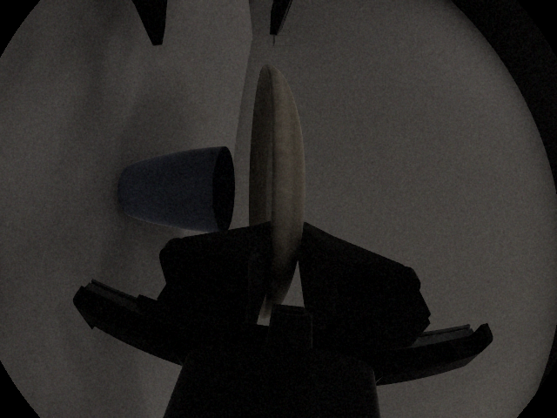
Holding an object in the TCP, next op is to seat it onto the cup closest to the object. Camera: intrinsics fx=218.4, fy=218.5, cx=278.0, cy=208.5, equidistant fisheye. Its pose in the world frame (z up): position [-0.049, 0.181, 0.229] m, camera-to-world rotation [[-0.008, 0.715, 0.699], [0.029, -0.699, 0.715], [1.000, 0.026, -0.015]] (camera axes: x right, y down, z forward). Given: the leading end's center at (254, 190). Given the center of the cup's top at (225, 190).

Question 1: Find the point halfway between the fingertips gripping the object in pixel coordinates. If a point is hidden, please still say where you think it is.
(292, 223)
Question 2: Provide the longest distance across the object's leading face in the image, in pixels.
254 px
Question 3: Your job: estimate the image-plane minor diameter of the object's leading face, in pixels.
24 px
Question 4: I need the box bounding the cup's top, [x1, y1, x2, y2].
[211, 146, 234, 233]
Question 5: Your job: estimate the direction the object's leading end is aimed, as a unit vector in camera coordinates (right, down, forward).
[-0.98, 0.00, -0.18]
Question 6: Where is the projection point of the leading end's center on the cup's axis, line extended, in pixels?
(256, 190)
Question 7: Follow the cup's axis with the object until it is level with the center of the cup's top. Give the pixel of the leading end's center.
(221, 189)
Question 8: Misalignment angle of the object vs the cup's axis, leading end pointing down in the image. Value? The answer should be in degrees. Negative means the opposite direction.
0
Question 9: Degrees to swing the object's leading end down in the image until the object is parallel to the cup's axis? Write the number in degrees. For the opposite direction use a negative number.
0
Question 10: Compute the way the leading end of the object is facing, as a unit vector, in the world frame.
[-0.12, -0.15, -0.98]
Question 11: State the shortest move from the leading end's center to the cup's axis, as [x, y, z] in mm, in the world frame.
[8.9, 10.4, 0.0]
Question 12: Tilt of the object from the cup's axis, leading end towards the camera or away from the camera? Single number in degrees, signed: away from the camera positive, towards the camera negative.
-11
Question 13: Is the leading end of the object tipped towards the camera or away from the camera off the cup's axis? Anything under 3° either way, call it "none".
Towards
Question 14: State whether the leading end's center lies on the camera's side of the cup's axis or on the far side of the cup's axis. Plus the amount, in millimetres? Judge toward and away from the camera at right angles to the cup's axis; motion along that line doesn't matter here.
Unclear from this view: somewhere between 17.0 mm to the camera's side and 2.0 mm to the camera's side. I'd look again from closer, or from another side.
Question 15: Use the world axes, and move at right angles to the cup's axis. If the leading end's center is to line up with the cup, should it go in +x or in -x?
+x
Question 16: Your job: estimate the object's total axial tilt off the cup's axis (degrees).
11°
